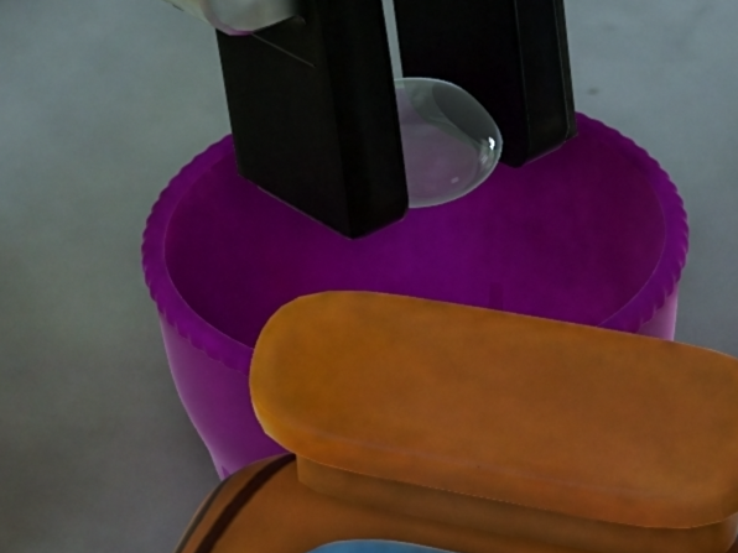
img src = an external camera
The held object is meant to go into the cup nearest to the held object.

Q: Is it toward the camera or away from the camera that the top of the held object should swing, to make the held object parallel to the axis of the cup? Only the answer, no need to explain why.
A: away
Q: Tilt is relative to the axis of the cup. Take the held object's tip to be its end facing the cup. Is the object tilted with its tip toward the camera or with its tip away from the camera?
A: It's tilted 5° with its tip away from the camera.
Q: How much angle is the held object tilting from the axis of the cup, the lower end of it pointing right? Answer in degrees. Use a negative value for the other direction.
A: -2
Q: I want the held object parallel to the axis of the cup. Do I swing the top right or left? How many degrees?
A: left, 2°
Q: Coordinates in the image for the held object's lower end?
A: (411, 162)
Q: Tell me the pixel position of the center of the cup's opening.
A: (413, 225)
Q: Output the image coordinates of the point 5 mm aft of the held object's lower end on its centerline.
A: (411, 125)
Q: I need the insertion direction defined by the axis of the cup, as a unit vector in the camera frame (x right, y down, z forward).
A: [0.07, 0.87, 0.49]
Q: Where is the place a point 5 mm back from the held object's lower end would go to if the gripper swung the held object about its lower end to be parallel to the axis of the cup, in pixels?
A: (409, 123)
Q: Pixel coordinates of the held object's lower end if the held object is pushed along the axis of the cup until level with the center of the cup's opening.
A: (415, 226)
